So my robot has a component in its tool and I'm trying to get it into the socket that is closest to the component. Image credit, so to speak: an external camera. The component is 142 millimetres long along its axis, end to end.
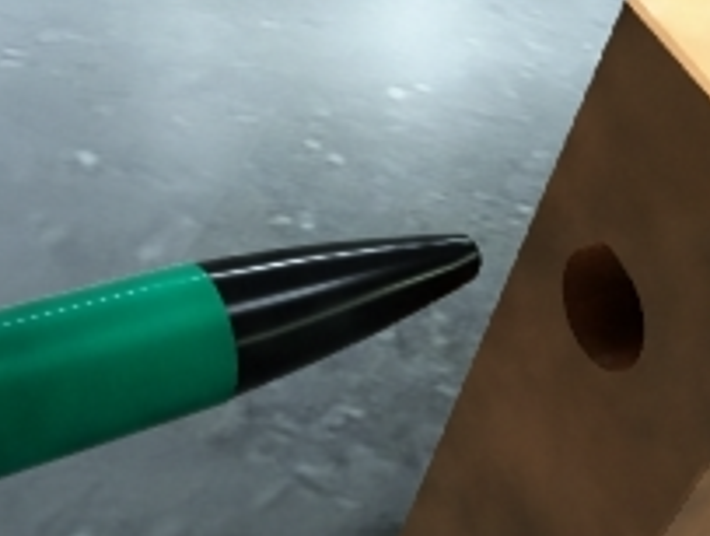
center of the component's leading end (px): [470, 255]
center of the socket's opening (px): [602, 305]
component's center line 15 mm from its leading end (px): [299, 305]
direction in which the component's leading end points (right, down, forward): [0.74, -0.20, 0.64]
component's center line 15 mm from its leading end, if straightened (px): [295, 305]
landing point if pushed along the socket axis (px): [566, 228]
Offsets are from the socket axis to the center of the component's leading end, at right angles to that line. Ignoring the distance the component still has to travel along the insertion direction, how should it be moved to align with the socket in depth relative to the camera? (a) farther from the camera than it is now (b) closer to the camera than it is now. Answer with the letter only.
b
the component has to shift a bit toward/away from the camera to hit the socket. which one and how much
toward, 2 mm
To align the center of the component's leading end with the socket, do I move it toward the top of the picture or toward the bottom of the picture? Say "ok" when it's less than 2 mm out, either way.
down
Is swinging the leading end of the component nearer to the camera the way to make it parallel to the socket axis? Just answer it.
yes
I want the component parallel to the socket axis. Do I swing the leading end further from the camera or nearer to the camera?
nearer
